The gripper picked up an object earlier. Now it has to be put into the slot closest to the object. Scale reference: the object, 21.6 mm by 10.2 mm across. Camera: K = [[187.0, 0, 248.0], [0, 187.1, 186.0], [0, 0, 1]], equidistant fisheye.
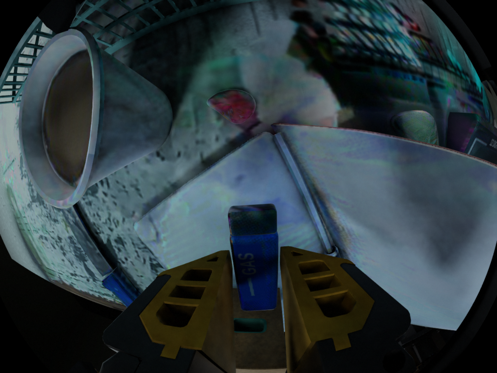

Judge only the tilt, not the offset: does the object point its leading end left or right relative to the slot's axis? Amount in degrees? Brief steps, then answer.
Leading end at (258, 305)
50 mm back along its center line: (254, 240)
If it were straight, that would be at (256, 240)
The difference has a component of 2.4 px left
At about 2.19 px/mm, that's 2.4 / 2.19 = 1.1 mm
Its rear end leans asin(1.1 / 50) = 1° that way, so its leading end points right
Answer: 1° right

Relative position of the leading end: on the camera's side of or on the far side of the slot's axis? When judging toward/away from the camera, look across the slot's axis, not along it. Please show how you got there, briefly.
Leading end at (258, 305), slot at (248, 325)
Gap along the axis ≈ 27.7 mm
Pushed straight in, it lands at (259, 327)
Its miss has a component of 2.4 px towards the camera
Scale that way ≈ 1.12 px/mm
Offset = 2.4 / 1.12 = 2.1 mm
Answer: camera's side

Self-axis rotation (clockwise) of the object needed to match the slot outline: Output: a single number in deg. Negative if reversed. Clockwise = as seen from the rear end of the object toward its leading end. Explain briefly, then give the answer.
Across its leading end, its midline runs from (241, 306) to (275, 304)
Matched to the slot, that would run from (241, 306) to (275, 305)
So it's rolled about 2° counterclockwise
Answer: 2

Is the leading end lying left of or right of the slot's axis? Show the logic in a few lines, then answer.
Leading end at (258, 305), slot at (248, 325)
Gap along the axis ≈ 27.7 mm
Pushed straight in, it lands at (259, 327)
Its miss has a component of 11.1 px right
Scale that way ≈ 1.42 px/mm
Offset = 11.1 / 1.42 = 7.8 mm
Answer: right
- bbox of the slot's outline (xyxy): [232, 319, 263, 331]
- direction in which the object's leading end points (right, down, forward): [0.07, 0.95, 0.29]
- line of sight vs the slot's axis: 30°
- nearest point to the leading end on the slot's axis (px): (245, 304)
